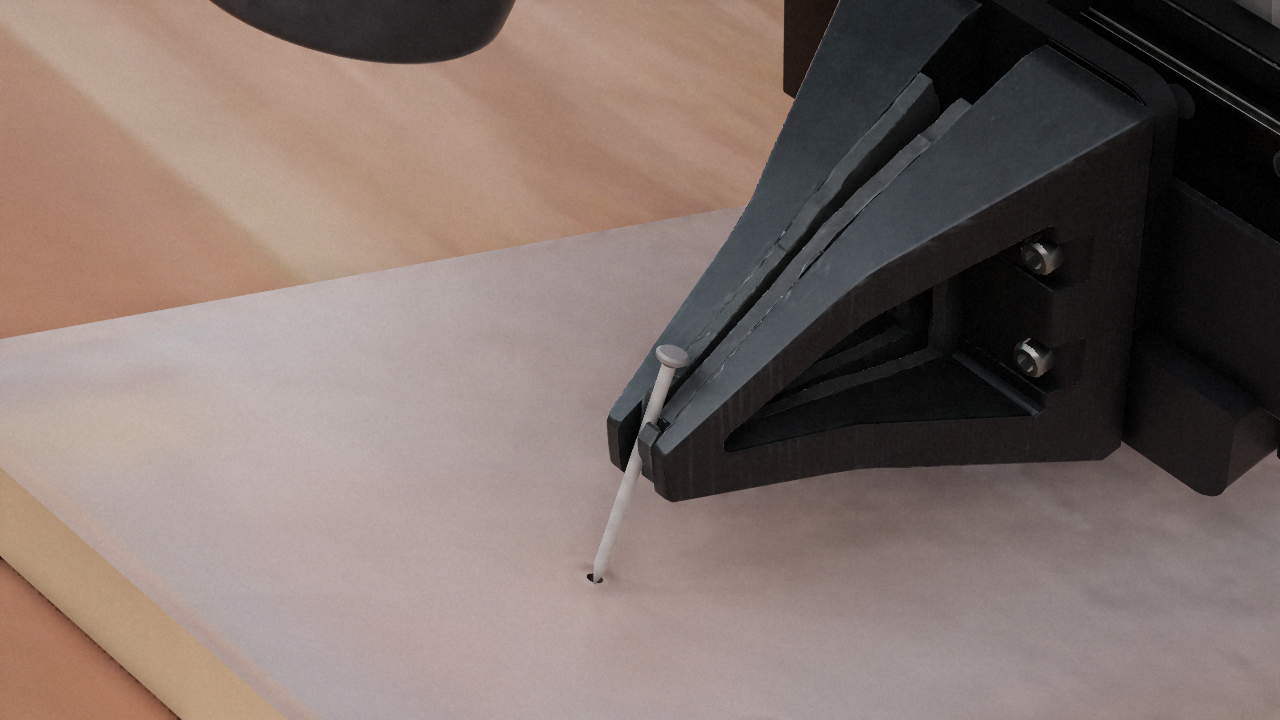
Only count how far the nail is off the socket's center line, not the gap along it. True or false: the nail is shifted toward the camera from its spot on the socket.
True
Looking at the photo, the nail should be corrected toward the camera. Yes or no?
No
